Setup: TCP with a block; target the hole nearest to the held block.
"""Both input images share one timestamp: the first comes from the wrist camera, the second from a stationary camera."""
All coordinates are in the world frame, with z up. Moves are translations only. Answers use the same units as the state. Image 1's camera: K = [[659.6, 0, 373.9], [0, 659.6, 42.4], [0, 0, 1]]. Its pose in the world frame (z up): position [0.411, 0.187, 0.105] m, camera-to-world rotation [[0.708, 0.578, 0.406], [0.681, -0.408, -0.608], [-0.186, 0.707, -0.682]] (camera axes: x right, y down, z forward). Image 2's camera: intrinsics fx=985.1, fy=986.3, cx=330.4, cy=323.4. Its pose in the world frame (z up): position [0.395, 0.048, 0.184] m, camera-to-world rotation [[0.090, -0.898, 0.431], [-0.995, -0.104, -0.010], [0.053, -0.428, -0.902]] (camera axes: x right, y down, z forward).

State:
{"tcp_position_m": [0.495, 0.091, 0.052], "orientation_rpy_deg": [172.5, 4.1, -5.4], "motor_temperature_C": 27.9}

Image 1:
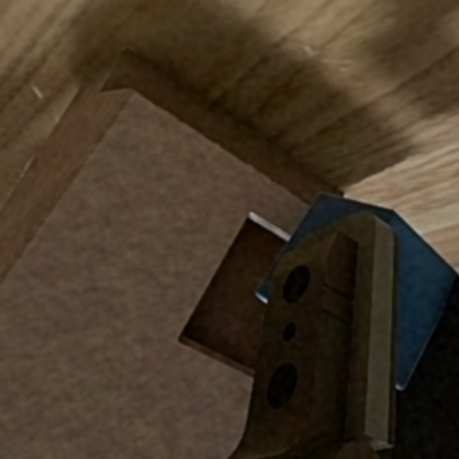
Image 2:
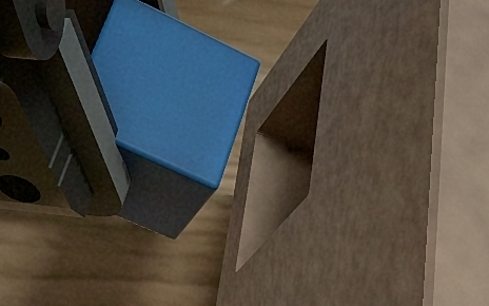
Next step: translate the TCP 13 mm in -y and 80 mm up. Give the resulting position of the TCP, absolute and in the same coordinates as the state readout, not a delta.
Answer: [0.495, 0.078, 0.132]
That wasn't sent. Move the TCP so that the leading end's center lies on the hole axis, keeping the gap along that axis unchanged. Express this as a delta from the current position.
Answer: [-0.005, -0.005, 0.010]
